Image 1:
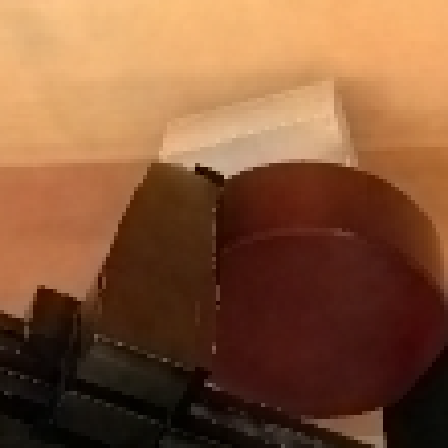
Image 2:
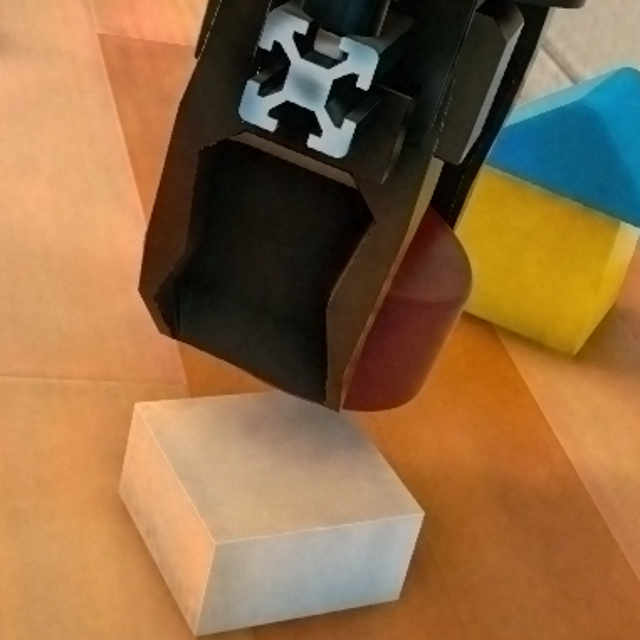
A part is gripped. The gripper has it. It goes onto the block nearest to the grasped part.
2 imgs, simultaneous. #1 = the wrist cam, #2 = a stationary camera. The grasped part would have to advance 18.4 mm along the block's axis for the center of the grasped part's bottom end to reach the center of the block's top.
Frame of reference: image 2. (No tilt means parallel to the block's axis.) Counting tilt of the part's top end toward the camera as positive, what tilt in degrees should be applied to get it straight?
2°
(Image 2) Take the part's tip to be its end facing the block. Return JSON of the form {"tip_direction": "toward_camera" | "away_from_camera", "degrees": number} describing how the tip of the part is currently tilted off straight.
{"tip_direction": "toward_camera", "degrees": 2}
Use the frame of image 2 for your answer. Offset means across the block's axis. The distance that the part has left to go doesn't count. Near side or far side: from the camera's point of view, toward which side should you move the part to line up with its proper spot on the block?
Near side
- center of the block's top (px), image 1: [271, 213]
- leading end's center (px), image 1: [310, 257]
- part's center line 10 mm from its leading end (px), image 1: [306, 305]
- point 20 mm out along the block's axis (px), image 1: [266, 273]
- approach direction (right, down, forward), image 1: [0.03, -0.44, 0.90]
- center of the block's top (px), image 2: [279, 456]
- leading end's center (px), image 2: [286, 309]
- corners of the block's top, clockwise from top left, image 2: [132, 401], [332, 384], [428, 513], [214, 544]
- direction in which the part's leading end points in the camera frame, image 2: [-0.52, 0.77, 0.37]
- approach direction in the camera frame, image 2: [-0.27, 0.85, 0.45]
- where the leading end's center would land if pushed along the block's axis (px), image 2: [258, 426]
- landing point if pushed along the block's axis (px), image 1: [311, 203]
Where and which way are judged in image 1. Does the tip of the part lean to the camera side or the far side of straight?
It leans to the camera side, by 16°.
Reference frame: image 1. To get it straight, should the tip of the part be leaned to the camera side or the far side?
Lean it 16° to the far side.
